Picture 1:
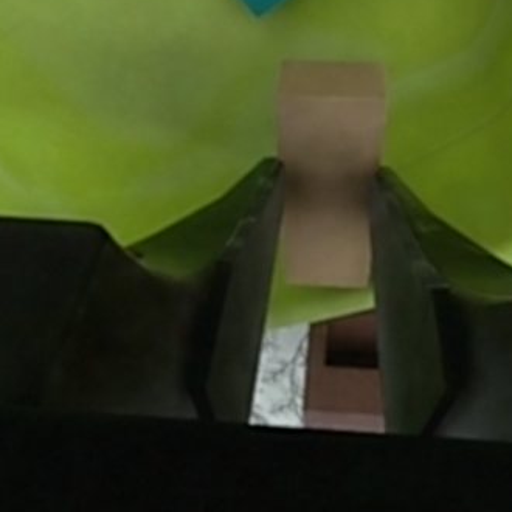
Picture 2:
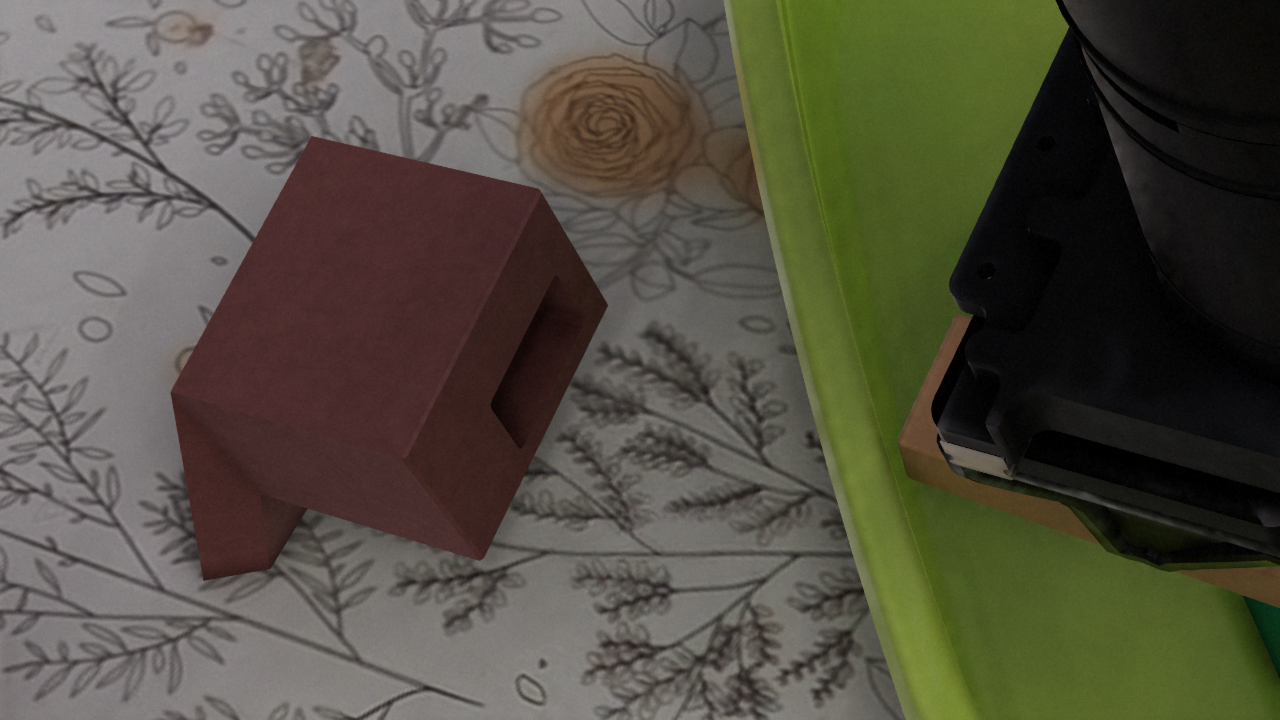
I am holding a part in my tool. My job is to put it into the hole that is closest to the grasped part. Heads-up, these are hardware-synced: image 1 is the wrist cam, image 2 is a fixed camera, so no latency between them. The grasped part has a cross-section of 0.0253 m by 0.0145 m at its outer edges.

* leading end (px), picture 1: (326, 265)
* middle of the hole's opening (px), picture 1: (357, 346)
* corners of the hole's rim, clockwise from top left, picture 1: (324, 323), (391, 327), (392, 370), (322, 366)
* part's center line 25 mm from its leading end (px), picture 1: (327, 215)
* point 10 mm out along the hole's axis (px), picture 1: (358, 336)
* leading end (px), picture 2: (930, 395)
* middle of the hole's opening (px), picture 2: (538, 362)
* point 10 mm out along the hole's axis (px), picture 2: (587, 375)
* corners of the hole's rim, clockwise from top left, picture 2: (555, 272), (585, 321), (520, 451), (489, 405)
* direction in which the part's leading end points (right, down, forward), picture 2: [-0.88, -0.31, 0.36]
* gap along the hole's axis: 71.0 mm
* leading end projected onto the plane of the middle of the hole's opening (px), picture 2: (560, 301)
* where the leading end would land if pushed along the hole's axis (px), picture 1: (329, 350)
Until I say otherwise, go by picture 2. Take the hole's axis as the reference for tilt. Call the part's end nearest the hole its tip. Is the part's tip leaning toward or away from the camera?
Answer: It's leaning toward the camera.
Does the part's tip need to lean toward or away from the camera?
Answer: It needs to lean away from the camera.
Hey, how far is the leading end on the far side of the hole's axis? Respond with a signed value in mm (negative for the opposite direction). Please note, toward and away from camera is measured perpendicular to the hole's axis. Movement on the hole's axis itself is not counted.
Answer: 2.4
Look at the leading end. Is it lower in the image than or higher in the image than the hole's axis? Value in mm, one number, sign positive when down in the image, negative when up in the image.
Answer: -11.2
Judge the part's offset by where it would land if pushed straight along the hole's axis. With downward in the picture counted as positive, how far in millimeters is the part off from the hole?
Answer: -11.2 mm
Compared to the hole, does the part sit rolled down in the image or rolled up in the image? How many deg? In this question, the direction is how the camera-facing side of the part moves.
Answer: 1° down
